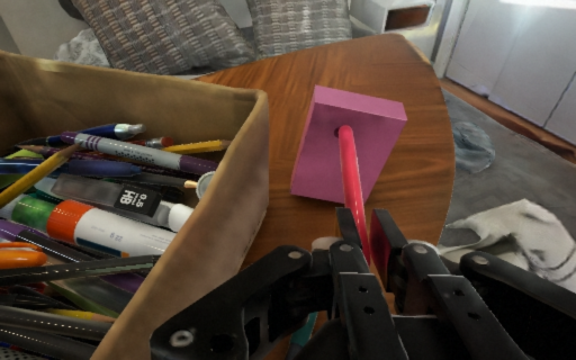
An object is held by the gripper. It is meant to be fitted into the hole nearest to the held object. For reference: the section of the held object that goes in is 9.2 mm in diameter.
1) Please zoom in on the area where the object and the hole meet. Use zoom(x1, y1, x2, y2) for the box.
zoom(300, 60, 420, 180)
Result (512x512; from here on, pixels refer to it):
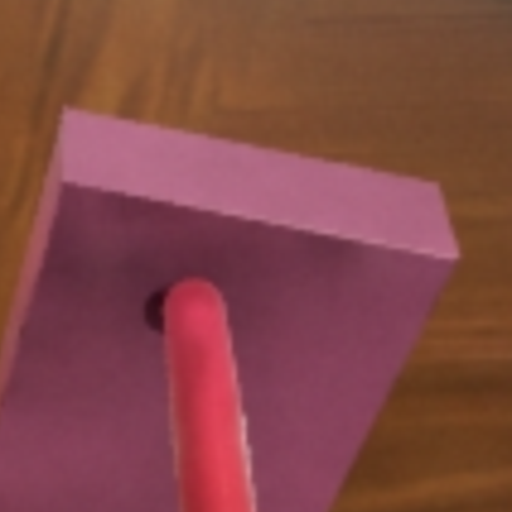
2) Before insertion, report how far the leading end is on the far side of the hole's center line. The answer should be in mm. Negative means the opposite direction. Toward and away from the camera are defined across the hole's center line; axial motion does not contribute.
-10
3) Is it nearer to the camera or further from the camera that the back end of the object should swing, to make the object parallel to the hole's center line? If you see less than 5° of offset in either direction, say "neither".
neither
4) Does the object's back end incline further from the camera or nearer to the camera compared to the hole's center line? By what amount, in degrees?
further, 4°
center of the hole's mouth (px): (176, 310)
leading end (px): (192, 295)
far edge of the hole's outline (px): (178, 336)
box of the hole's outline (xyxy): [143, 284, 209, 336]
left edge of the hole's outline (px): (143, 313)
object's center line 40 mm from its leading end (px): (214, 486)
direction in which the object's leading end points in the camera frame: [0.04, -0.73, 0.68]
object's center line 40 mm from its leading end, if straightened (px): (205, 473)
